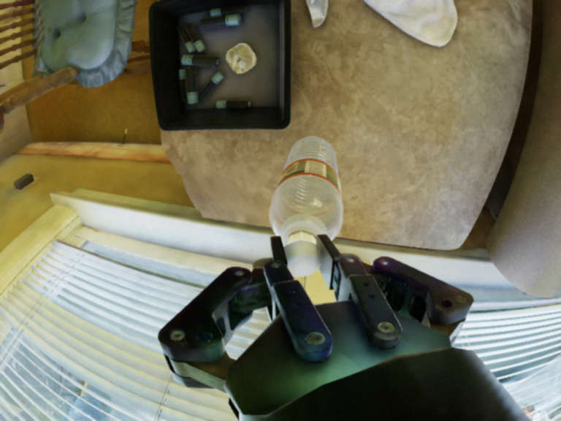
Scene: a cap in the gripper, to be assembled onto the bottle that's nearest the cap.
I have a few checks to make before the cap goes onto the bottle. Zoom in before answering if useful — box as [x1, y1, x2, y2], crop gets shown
[250, 190, 350, 290]
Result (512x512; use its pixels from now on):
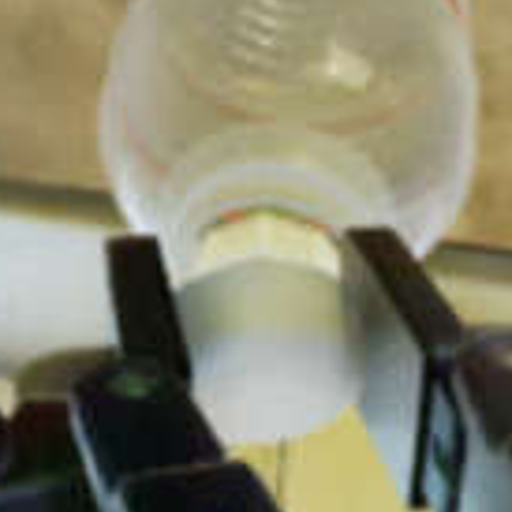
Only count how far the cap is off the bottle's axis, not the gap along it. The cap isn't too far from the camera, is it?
No, it isn't.
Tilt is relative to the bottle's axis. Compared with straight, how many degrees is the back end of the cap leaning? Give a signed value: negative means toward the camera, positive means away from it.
+11°
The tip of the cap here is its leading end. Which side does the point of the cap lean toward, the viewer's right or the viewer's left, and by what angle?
The viewer's left, 14°
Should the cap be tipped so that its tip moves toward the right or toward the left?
Its tip should move toward the right.
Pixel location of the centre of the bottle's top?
x=264, y=310
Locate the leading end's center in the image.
x=252, y=326
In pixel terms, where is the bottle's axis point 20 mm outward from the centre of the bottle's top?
x=250, y=413
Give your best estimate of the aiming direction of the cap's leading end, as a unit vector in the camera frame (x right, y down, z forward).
[-0.09, -0.69, 0.72]
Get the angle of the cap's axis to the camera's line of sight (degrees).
54°
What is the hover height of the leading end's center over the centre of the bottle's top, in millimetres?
7 mm
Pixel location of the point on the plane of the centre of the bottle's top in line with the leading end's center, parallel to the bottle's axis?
x=257, y=291
